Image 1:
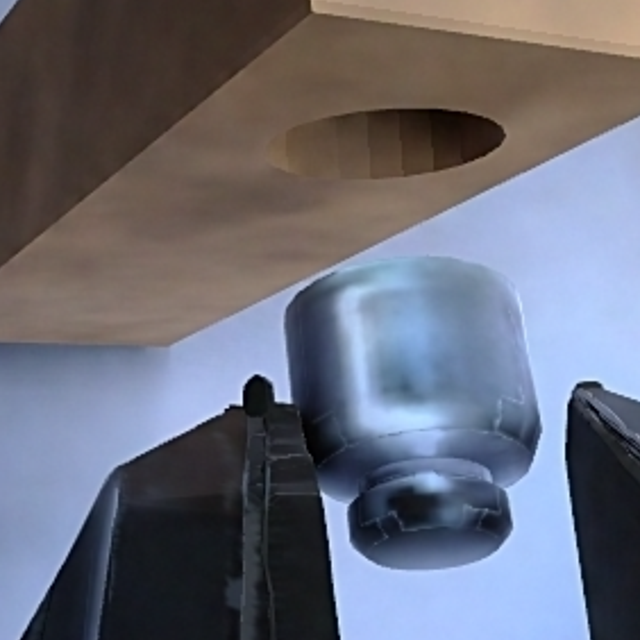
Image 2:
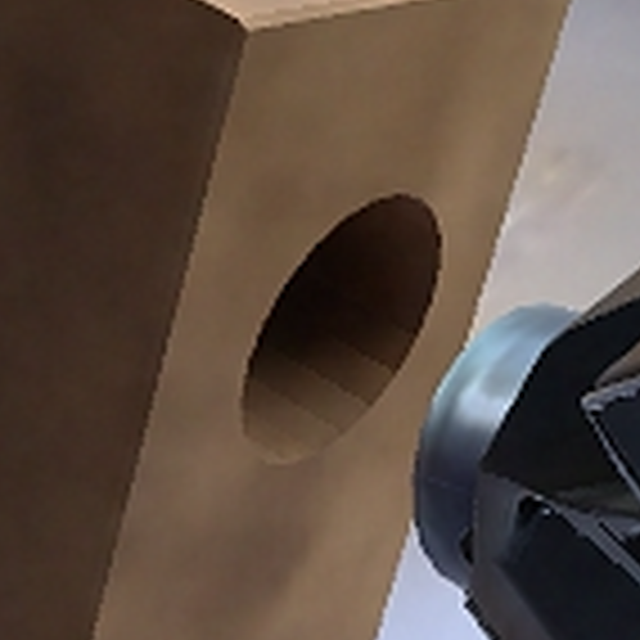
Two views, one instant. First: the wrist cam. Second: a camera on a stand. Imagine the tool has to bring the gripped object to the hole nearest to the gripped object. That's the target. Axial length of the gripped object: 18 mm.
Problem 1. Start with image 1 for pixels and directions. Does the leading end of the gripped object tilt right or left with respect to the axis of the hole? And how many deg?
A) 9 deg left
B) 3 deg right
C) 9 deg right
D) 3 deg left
D

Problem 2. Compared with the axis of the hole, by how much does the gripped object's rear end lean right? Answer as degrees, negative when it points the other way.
3

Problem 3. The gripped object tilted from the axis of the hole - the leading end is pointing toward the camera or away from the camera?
away

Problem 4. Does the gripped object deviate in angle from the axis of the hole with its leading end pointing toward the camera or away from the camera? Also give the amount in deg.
away, 17 deg

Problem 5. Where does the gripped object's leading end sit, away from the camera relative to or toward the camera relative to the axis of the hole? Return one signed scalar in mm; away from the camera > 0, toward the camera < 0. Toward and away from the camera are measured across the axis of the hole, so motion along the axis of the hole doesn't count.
2

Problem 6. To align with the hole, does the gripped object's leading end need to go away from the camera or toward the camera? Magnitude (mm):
toward, 2 mm
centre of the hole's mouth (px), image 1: (383, 146)
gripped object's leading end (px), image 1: (401, 311)
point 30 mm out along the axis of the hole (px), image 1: (415, 558)
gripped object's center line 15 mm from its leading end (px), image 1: (426, 503)
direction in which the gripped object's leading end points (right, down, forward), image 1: [-0.07, -0.84, 0.53]
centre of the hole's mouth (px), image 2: (344, 330)
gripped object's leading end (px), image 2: (512, 446)
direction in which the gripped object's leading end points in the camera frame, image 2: [-0.76, -0.21, 0.62]
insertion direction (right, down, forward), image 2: [-0.78, -0.44, 0.44]
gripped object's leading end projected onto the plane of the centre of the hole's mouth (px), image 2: (351, 352)
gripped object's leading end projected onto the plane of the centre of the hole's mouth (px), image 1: (389, 155)
